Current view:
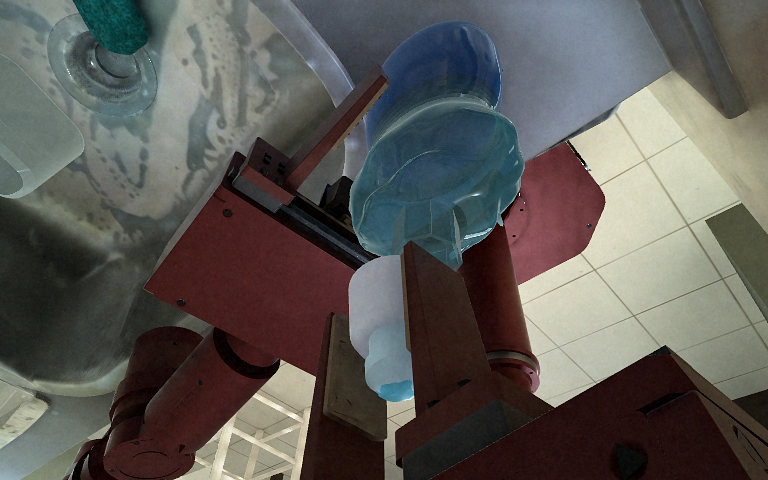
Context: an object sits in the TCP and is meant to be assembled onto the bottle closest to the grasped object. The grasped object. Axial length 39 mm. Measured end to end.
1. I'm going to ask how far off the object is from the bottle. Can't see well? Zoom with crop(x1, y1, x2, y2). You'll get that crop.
crop(290, 160, 570, 440)
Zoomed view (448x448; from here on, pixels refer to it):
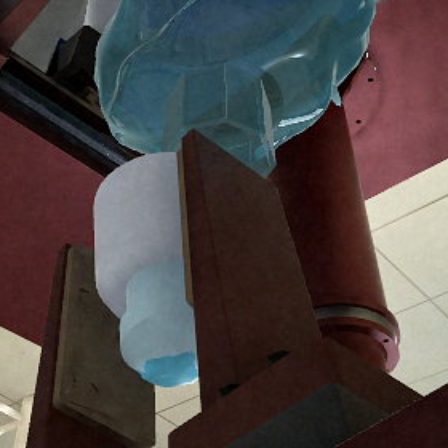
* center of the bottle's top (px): (219, 161)
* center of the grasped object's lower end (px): (165, 206)
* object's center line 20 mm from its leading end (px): (173, 278)
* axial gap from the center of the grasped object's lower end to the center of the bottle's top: 11.8 mm
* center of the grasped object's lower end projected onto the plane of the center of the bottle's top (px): (167, 168)
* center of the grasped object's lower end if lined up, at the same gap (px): (219, 198)
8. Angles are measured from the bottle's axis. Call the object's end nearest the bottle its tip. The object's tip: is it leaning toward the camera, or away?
away
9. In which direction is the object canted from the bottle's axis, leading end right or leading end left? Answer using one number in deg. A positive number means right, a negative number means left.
-7
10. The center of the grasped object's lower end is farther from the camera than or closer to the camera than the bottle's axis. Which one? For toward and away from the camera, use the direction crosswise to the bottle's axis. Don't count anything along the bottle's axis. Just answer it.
farther
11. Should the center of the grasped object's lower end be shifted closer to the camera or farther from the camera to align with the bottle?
closer
